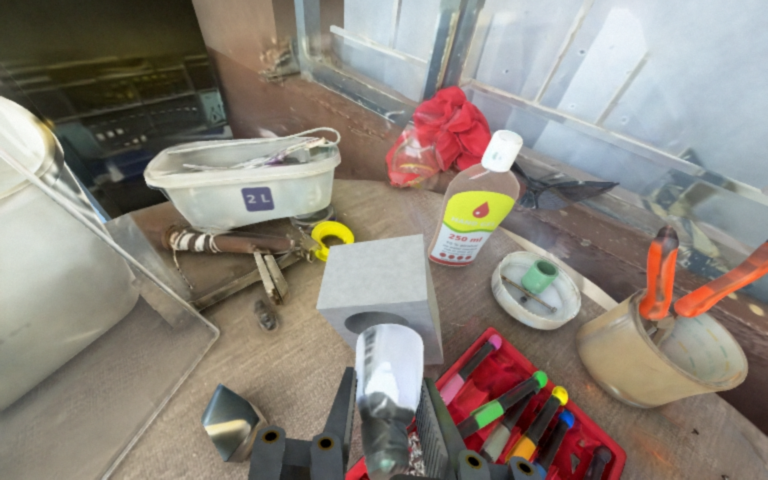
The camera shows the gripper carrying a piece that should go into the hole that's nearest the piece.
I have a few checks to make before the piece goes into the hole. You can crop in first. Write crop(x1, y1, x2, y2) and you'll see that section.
crop(250, 190, 540, 480)
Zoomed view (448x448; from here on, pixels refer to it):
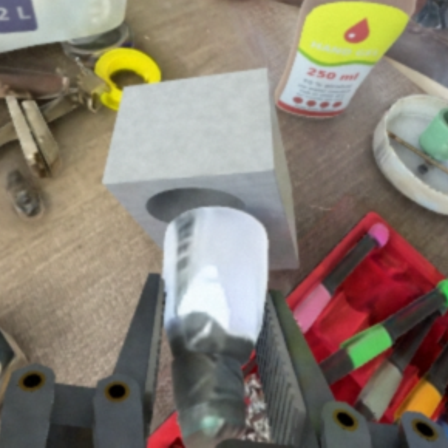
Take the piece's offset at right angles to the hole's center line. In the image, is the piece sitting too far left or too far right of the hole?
Right
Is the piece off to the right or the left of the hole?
It's off to the right.
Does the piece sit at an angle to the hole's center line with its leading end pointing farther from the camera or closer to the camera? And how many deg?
farther, 8 deg
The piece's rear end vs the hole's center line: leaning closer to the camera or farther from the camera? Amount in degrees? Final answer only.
closer, 8 deg
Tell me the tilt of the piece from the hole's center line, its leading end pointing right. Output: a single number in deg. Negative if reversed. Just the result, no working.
0
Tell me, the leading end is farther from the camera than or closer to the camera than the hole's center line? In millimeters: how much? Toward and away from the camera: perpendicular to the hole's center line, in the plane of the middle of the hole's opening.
farther, 2.5 mm
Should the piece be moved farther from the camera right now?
No
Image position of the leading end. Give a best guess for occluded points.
(216, 229)
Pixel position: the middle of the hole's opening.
(195, 209)
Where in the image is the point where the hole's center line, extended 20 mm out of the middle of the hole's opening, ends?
(192, 255)
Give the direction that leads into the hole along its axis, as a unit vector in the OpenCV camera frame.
[0.04, -0.75, 0.66]
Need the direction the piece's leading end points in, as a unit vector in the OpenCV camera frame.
[0.05, -0.64, 0.76]
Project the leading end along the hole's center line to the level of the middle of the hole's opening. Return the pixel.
(216, 212)
